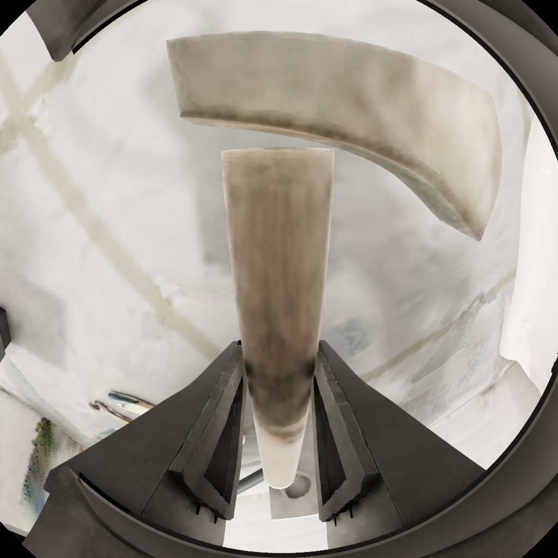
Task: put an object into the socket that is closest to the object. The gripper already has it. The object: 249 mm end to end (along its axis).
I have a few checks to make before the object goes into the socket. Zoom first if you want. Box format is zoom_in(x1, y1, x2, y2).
zoom_in(200, 410, 330, 540)
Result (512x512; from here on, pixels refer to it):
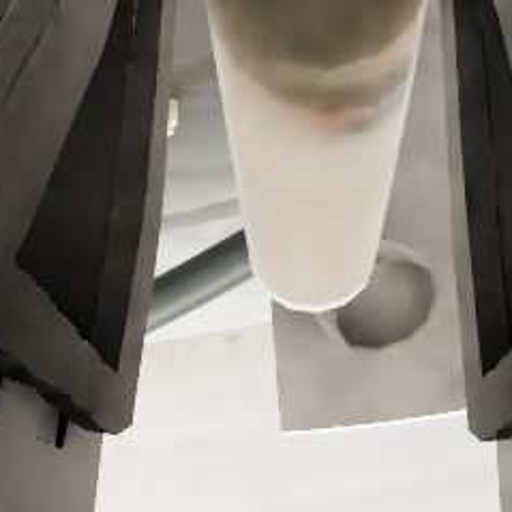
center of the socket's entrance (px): (372, 293)
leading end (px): (312, 258)
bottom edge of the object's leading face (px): (312, 313)
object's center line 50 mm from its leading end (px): (305, 185)
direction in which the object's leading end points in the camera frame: [0.03, 0.86, 0.50]
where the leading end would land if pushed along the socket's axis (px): (327, 270)

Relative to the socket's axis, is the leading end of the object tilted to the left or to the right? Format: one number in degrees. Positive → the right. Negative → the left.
-12.5

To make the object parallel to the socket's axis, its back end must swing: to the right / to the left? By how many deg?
left, 12.5°

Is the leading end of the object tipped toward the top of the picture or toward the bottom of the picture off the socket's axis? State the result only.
down

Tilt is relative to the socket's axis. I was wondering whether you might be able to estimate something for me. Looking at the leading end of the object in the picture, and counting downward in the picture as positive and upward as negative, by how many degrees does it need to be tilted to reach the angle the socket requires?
-2.5°

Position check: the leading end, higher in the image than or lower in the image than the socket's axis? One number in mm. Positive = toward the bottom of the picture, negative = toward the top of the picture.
-6.5

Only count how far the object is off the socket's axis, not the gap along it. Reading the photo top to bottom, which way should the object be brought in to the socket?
Toward the bottom
